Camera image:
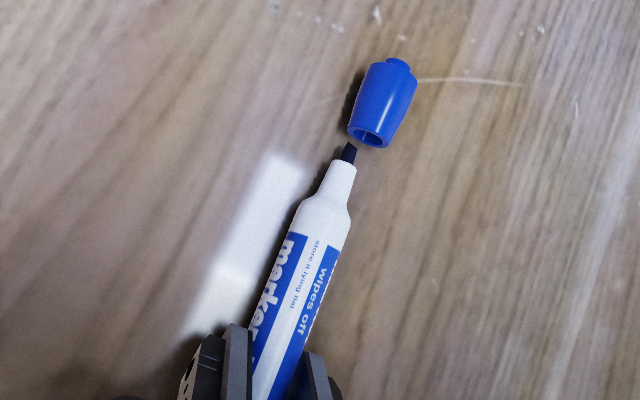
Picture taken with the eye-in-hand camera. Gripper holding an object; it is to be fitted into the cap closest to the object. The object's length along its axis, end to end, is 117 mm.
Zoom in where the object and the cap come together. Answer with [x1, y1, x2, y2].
[290, 100, 430, 240]
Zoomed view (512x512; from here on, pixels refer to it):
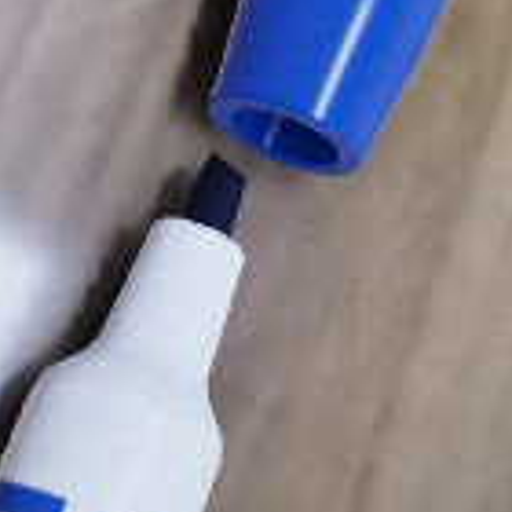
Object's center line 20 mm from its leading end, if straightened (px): (142, 348)
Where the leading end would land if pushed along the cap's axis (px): (237, 124)
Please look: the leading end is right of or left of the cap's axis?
Left
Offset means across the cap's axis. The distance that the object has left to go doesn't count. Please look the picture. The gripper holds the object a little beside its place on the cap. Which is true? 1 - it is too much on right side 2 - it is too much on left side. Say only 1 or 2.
2
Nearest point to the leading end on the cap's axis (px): (272, 166)
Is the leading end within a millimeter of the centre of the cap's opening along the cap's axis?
No
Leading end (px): (225, 152)
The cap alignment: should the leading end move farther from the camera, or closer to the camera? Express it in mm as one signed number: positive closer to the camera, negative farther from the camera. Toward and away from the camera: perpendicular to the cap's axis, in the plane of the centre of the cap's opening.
+1.3
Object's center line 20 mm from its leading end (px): (147, 349)
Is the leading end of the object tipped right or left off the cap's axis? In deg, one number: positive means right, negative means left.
-1
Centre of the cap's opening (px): (284, 138)
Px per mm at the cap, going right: 10.9
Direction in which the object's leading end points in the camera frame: [0.37, -0.91, 0.20]
